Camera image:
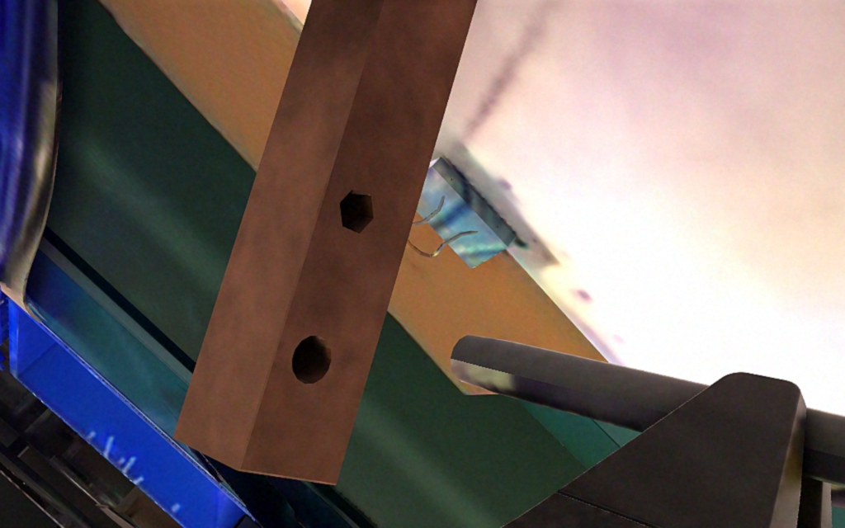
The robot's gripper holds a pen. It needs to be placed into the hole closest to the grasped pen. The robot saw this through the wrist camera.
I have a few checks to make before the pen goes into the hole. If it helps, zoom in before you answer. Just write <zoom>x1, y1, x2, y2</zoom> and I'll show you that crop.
<zoom>230, 28, 730, 528</zoom>
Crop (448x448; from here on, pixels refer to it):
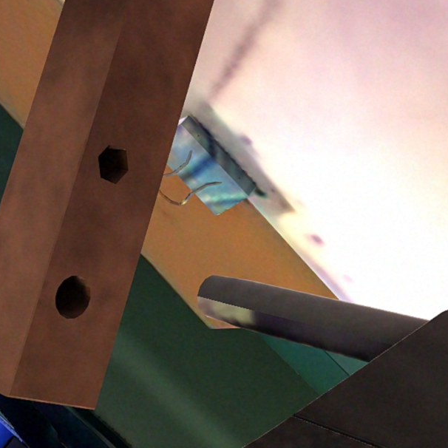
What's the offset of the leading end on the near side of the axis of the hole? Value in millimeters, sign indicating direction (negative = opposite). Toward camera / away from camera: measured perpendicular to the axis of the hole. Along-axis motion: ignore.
-2
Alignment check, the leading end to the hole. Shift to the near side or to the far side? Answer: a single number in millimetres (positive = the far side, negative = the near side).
-2
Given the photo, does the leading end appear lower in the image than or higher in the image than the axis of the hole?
higher
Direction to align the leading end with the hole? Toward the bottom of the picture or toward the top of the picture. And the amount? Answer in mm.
down, 9 mm
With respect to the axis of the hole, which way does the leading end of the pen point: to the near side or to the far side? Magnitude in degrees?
far side, 4 deg
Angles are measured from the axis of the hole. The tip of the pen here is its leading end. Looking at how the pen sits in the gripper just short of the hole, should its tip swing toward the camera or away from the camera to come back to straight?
Its tip should swing 4° toward the camera.
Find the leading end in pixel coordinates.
(209, 295)
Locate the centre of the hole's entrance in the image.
(73, 297)
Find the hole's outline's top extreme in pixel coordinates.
(79, 275)
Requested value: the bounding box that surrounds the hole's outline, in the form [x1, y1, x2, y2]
[55, 275, 90, 318]
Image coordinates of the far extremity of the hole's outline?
(89, 301)
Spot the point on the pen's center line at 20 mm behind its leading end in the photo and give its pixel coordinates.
(275, 311)
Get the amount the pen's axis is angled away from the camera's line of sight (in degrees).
44 deg
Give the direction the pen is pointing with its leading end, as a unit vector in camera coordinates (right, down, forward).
[-0.64, -0.08, 0.76]
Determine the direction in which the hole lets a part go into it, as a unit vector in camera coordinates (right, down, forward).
[-0.69, -0.10, 0.71]
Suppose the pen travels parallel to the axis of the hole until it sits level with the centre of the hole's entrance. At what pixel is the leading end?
(89, 265)
